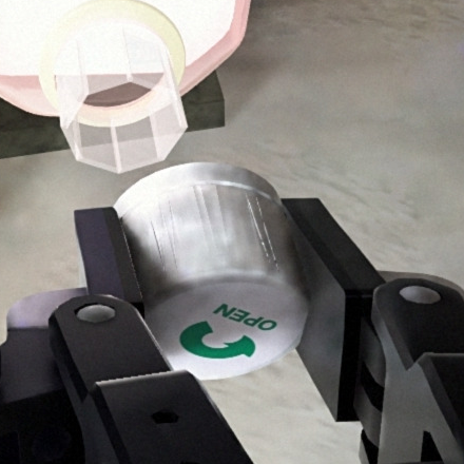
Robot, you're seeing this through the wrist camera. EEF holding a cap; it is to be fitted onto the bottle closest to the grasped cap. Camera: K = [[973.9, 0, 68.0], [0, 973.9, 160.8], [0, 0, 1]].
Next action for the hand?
Tilt the cap's back end 3.5° towards the camera, pivoting on its leading end. Move the cap 8.8 mm left and 1.0 mm away from the camera. Then slide it straight on.
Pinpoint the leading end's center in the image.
(192, 222)
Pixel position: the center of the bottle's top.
(124, 127)
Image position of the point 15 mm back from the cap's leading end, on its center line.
(206, 291)
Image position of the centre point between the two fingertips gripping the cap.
(193, 255)
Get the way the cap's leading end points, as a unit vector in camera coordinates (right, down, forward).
[-0.07, -0.71, 0.70]
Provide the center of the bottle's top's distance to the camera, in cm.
19.4 cm
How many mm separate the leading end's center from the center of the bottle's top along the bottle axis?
29.8 mm
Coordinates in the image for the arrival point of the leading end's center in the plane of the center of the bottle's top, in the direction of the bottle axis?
(167, 114)
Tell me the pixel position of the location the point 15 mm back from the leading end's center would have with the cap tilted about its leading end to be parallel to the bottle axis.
(207, 287)
